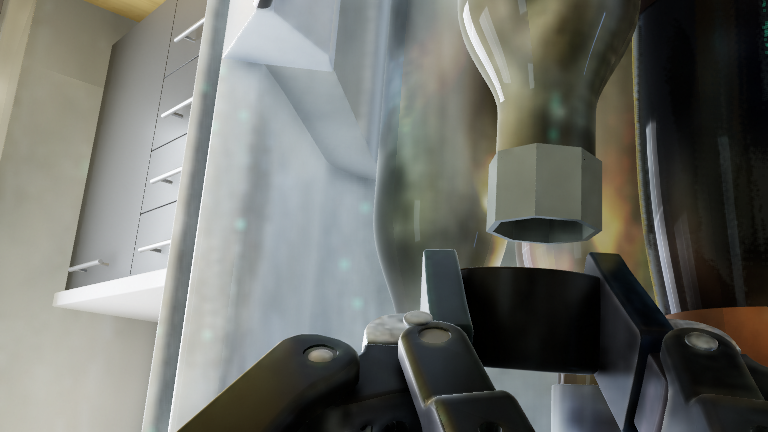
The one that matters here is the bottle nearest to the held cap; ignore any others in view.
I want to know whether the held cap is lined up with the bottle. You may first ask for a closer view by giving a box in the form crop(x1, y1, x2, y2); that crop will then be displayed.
crop(360, 132, 660, 432)
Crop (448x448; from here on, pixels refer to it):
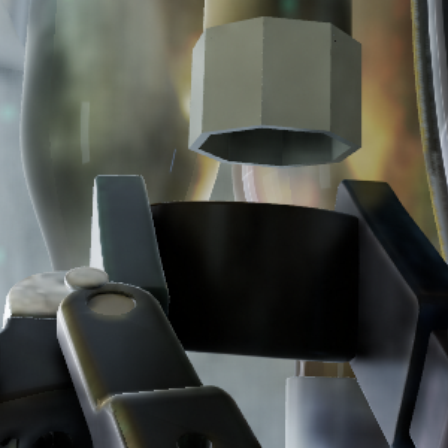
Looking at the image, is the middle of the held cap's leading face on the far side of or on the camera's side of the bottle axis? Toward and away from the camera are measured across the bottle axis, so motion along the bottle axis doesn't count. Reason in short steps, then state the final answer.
Leading end at (249, 212), bottle at (272, 149)
Gap along the axis ≈ 11.3 mm
Pushed straight on, it lands at (251, 135)
Its miss has a component of 12.8 px towards the camera
Scale that way ≈ 1.68 px/mm
Offset = 12.8 / 1.68 = 7.6 mm
Answer: camera's side
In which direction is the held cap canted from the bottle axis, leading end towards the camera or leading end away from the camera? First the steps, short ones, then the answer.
If it were straight, the held cap would be seen about 79° from end-on
It's seen about 85° from end-on
Its back end leans 85 - 79 = 6° away from the camera, so its leading end points towards the camera
Answer: towards
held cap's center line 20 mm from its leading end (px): (244, 355)
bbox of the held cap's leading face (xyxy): [142, 200, 362, 223]
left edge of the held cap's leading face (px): (141, 207)
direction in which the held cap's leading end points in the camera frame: [0.07, -0.98, 0.16]
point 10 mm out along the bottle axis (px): (271, 214)
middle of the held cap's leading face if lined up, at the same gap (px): (271, 223)
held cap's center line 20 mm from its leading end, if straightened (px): (247, 354)
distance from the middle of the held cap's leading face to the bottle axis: 8.2 mm
